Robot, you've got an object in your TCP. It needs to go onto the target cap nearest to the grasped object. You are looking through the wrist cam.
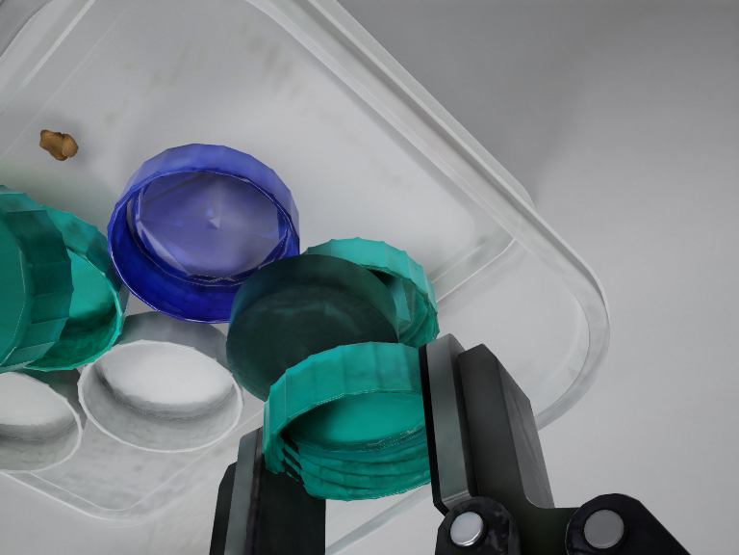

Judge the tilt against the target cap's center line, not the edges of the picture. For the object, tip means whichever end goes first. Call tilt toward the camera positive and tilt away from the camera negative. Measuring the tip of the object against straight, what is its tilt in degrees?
+9°
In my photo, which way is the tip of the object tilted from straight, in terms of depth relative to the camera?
Toward the camera
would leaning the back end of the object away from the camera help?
no
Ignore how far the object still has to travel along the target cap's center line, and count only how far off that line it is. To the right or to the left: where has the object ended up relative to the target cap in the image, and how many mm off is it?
To the right, 10.4 mm
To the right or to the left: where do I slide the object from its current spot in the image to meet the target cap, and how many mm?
To the left, 10.4 mm
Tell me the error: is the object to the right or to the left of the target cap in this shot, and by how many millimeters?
To the right, 10.4 millimeters
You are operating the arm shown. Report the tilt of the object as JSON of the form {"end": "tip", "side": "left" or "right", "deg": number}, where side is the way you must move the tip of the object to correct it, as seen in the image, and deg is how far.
{"end": "tip", "side": "right", "deg": 6}
